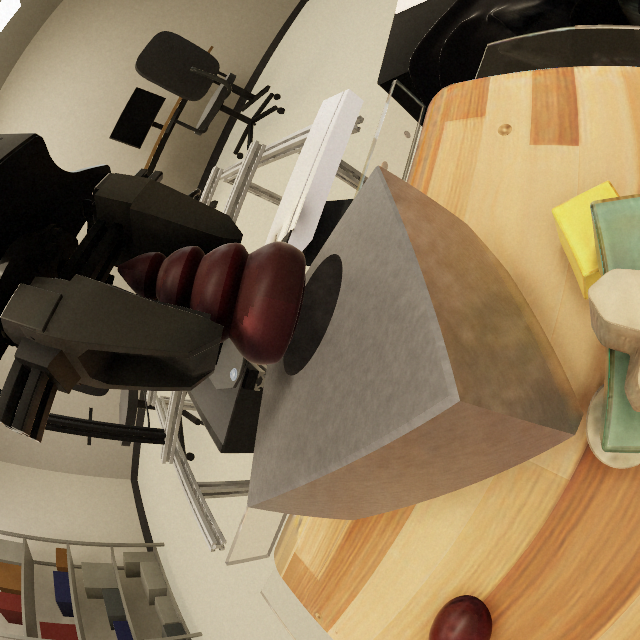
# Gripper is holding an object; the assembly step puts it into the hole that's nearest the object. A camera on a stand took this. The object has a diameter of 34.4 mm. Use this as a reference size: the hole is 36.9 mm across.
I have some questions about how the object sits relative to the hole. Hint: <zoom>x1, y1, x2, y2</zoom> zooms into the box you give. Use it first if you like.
<zoom>50, 100, 440, 490</zoom>
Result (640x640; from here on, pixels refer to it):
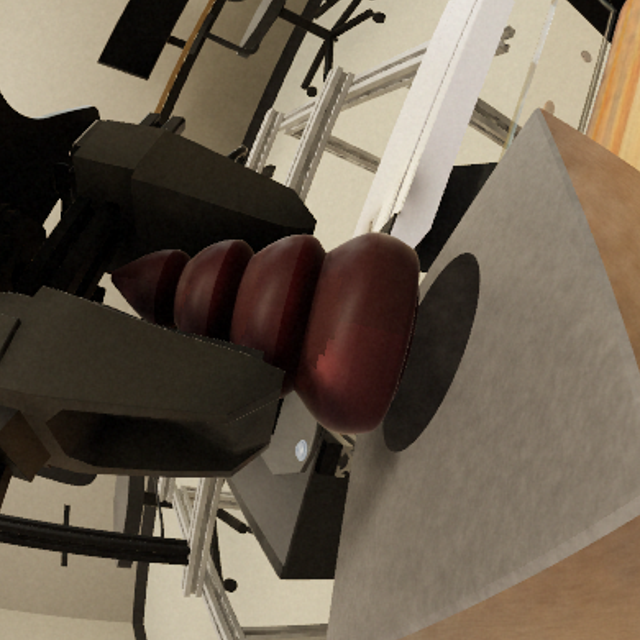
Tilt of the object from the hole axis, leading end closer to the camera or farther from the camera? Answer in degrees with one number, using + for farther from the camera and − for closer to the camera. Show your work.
If it were straight, the object would be seen about 77° from end-on
It's seen about 81° from end-on
Its tail end leans 81 - 77 = 4° farther from the camera, so its leading end points closer to the camera
Final answer: -4
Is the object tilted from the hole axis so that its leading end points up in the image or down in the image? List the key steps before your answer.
Leading end at (401, 342)
50 mm back along its center line: (124, 278)
If it were straight, that would be at (130, 235)
The difference has a component of 42.9 px down in the image
At about 5.98 px/mm, that's 42.9 / 5.98 = 7.2 mm
Its tail end leans asin(7.2 / 50) = 8° that way, so its leading end points up in the image
Final answer: up
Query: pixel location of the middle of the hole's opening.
(425, 350)
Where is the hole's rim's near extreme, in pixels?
(460, 363)
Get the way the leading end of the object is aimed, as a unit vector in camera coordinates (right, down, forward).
[0.95, 0.22, 0.24]
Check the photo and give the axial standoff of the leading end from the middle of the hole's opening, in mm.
4.6
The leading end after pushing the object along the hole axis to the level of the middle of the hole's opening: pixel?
(425, 352)
